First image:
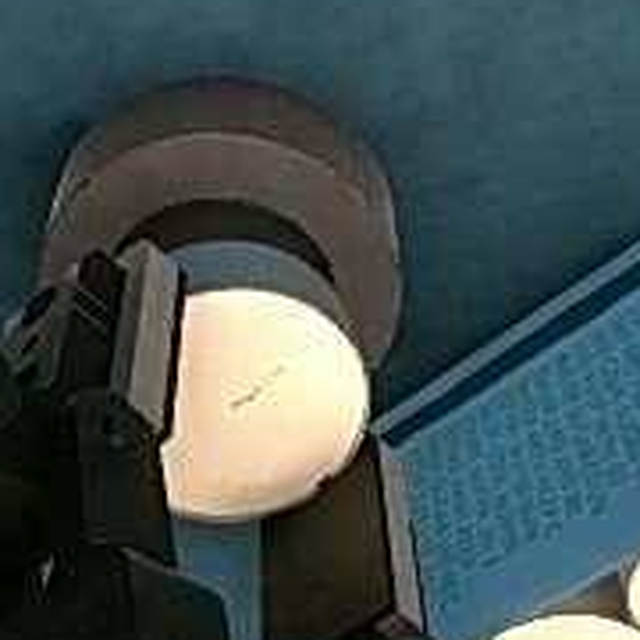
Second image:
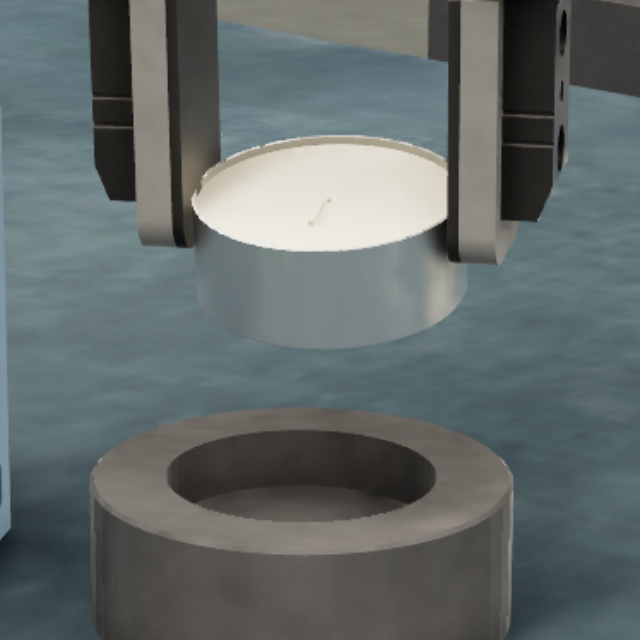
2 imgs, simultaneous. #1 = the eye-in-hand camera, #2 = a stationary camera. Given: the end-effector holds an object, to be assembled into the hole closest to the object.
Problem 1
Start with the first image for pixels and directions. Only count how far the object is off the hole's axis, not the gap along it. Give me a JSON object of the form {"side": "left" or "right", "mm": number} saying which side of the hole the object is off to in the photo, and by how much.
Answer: {"side": "right", "mm": 1.4}
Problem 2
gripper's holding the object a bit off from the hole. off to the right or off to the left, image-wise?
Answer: to the right
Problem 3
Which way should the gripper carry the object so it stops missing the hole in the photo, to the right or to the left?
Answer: It should carry it to the left.
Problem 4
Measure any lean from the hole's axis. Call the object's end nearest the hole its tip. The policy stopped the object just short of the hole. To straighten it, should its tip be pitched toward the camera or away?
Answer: Its tip should be pitched toward the camera.
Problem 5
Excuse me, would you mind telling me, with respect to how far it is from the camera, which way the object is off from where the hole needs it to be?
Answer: Too near the camera
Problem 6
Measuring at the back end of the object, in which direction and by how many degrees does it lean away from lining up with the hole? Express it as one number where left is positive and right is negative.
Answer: -7°
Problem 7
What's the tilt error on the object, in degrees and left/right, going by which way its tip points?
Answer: 7° left
